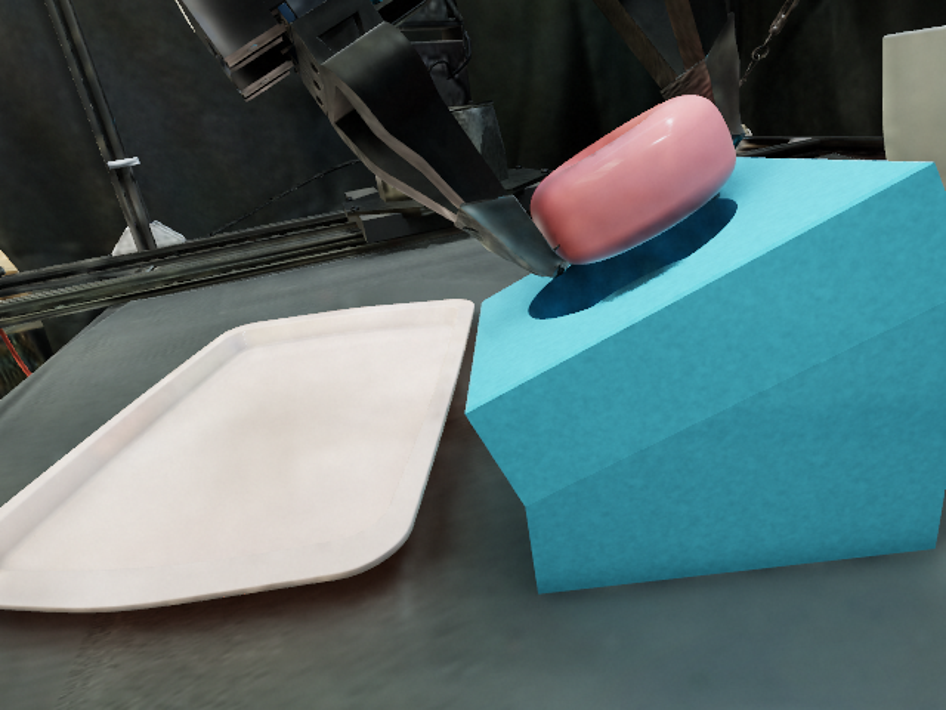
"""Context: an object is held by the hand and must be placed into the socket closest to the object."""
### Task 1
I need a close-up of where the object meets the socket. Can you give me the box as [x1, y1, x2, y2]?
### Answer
[340, 0, 840, 500]
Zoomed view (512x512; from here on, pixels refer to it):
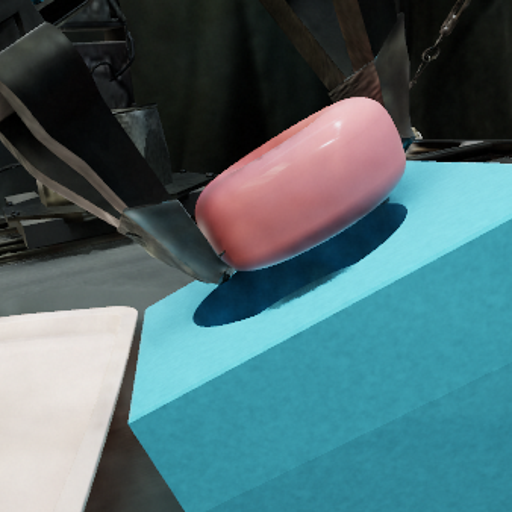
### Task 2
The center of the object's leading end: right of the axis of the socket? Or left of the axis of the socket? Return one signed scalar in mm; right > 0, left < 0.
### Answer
10
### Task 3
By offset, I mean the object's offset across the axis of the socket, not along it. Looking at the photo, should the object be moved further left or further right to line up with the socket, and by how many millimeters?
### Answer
Further left, 10 mm
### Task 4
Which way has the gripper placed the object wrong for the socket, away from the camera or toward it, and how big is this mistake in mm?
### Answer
Away from the camera, 16 mm.
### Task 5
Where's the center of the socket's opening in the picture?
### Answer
(292, 264)
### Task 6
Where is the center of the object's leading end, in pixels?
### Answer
(316, 226)
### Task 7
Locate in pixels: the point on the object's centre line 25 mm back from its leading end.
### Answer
(274, 149)
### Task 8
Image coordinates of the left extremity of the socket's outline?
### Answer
(192, 316)
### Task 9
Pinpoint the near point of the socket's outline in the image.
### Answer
(303, 294)
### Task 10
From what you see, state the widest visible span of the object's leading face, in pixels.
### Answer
189 px
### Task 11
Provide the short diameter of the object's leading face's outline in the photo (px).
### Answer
37 px
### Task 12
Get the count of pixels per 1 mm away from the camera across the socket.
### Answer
0.9
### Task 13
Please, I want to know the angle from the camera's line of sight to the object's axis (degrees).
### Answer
78°
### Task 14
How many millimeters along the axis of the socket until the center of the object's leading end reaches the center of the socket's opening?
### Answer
3 mm
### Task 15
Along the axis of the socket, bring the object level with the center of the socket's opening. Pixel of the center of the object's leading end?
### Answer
(320, 234)
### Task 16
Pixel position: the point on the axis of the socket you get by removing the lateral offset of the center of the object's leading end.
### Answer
(287, 255)
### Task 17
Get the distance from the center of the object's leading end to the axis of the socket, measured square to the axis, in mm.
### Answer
19 mm
